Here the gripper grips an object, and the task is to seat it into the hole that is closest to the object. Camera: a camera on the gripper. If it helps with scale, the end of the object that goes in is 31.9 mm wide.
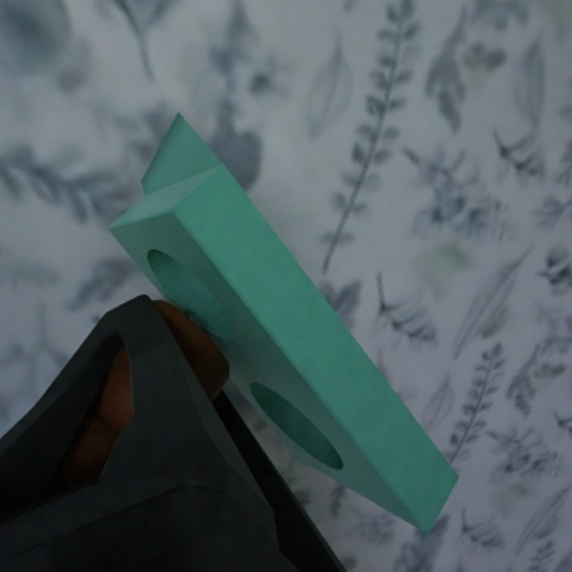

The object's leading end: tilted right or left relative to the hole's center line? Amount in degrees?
Left, 1°

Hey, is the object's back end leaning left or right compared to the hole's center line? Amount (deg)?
Right, 1°

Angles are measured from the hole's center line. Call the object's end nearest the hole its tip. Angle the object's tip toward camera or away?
away

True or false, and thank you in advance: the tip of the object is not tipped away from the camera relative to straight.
True

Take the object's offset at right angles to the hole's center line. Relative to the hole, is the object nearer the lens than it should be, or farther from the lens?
Farther

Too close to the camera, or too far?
Too far.

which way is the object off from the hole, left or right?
right
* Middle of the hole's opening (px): [188, 295]
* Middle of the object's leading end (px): [192, 334]
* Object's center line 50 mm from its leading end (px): [58, 483]
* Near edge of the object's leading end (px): [201, 327]
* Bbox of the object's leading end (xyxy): [155, 296, 233, 372]
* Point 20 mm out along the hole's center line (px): [135, 349]
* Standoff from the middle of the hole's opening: 3.8 mm
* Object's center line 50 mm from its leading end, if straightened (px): [54, 480]
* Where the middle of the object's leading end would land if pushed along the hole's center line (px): [201, 324]
